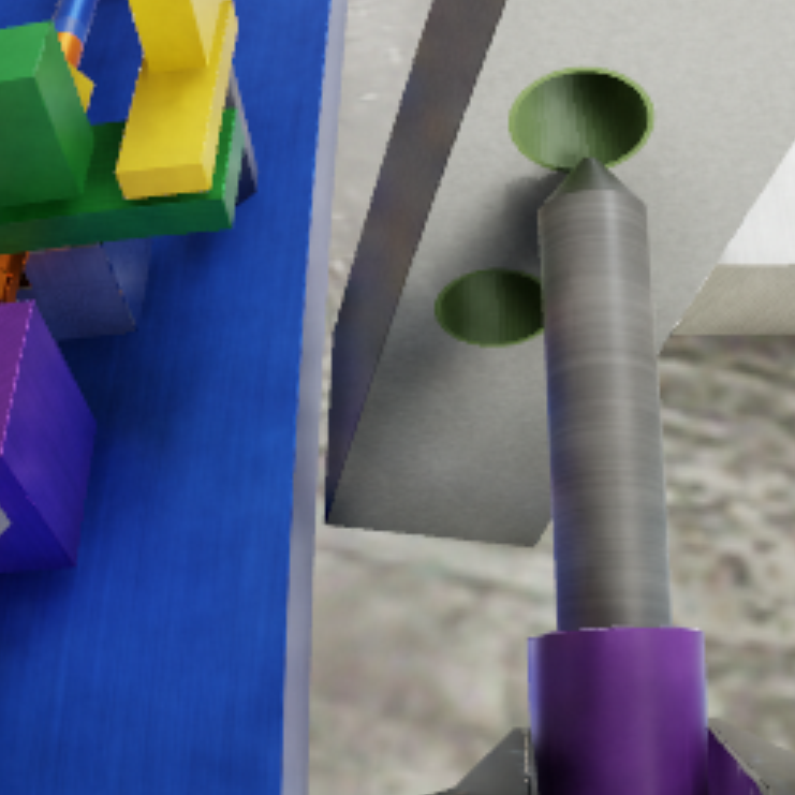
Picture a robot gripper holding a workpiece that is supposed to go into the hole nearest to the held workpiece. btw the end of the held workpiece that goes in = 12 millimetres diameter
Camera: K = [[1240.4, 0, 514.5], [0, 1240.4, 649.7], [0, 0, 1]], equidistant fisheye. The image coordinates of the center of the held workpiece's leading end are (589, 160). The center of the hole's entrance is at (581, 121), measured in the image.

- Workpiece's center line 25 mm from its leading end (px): (601, 371)
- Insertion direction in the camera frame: [-0.04, -0.91, 0.41]
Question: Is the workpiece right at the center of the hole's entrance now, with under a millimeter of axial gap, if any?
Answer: Yes
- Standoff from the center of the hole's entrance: 0 mm
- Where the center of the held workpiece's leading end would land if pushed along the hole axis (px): (589, 158)
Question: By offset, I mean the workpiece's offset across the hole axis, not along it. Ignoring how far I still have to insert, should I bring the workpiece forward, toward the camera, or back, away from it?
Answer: I should bring it forward.
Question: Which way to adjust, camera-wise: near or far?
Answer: Near.
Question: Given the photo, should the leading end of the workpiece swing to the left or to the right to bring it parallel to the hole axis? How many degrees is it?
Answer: 2° left
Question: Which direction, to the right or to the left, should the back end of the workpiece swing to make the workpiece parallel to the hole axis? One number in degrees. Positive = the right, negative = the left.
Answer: +2
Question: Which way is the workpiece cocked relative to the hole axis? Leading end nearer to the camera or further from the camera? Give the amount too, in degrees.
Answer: 21° nearer
